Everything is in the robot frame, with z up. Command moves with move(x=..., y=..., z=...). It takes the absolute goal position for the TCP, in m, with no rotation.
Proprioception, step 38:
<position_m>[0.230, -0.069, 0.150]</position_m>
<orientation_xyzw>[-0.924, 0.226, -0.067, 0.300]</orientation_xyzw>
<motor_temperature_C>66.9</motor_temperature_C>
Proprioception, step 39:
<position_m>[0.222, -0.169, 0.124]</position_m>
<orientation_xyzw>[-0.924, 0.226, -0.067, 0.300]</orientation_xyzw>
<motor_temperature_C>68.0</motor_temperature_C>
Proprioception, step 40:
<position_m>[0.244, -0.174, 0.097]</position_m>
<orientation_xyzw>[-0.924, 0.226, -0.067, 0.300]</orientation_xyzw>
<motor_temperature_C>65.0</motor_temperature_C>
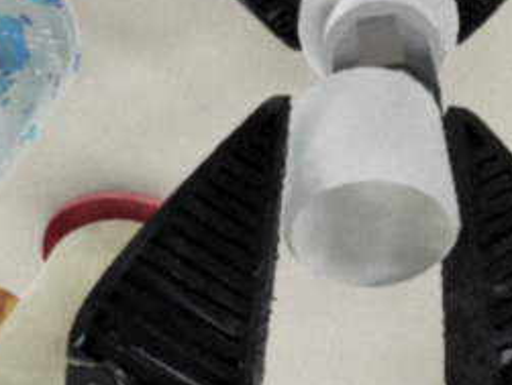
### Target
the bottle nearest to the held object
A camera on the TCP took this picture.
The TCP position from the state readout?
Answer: [0.244, -0.174, 0.097]
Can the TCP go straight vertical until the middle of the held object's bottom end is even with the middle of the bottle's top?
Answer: move(x=0.244, y=-0.174, z=0.091)
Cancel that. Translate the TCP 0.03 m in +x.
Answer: move(x=0.274, y=-0.174, z=0.097)
